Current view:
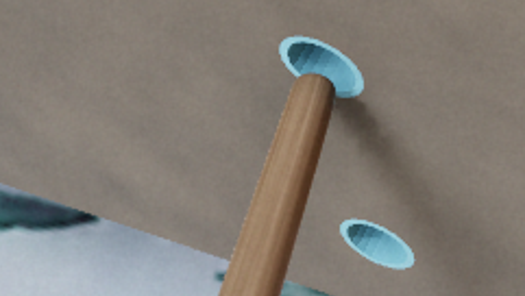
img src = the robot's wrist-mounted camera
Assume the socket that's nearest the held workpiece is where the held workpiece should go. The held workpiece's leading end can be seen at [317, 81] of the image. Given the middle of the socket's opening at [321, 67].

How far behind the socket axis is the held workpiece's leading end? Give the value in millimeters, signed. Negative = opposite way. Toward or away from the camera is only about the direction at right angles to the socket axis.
0.4
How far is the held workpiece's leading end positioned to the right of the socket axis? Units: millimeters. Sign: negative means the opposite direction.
0.3
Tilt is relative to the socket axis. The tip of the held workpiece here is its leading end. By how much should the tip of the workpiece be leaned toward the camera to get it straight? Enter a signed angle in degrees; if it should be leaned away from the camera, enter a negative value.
9°
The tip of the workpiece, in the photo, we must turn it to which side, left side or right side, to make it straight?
right
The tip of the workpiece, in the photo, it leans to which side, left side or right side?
left
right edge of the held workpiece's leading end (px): [338, 89]
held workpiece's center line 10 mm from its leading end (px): [285, 181]
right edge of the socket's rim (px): [354, 86]
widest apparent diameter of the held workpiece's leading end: 46 px
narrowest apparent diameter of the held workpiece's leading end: 27 px
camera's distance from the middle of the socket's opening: 14.9 cm
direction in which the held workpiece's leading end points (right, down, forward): [0.21, -0.75, 0.62]
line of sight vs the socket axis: 61°
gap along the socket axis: 1.1 mm
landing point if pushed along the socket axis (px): [323, 71]
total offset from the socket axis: 0.5 mm
